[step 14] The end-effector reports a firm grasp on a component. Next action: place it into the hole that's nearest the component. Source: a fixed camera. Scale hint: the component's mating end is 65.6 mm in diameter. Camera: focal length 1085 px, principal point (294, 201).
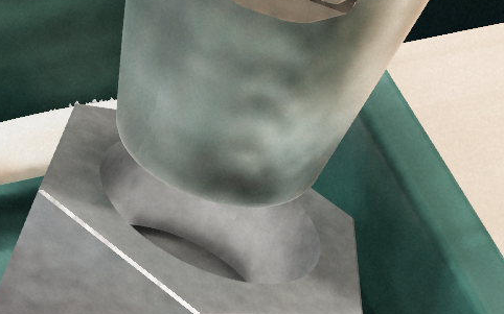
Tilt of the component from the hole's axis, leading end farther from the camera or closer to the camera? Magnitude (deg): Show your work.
Leading end at (217, 147)
30 mm back along its center line: (249, 50)
If it were straight, that would be at (264, 51)
The difference has a component of 4.0 px closer to the camera
At about 1.39 px/mm, that's 4.0 / 1.39 = 2.9 mm
Its rear end leans asin(2.9 / 30) = 6° that way, so its leading end points farther from the camera
Final answer: Farther, 6°

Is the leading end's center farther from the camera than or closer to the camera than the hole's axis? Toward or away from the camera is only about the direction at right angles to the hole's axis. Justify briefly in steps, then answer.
Leading end at (217, 147), hole at (213, 204)
Gap along the axis ≈ 17.3 mm
Pushed straight in, it lands at (191, 198)
Its miss has a component of 4.0 px closer to the camera
Scale that way ≈ 1.76 px/mm
Offset = 4.0 / 1.76 = 2.3 mm
Final answer: Closer

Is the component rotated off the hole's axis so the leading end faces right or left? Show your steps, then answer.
Leading end at (217, 147)
30 mm back along its center line: (249, 50)
If it were straight, that would be at (264, 51)
The difference has a component of 13.4 px left
At about 3.99 px/mm, that's 13.4 / 3.99 = 3.4 mm
Its rear end leans asin(3.4 / 30) = 7° that way, so its leading end points right
Final answer: Right
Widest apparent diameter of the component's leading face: 204 px
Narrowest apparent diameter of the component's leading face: 106 px
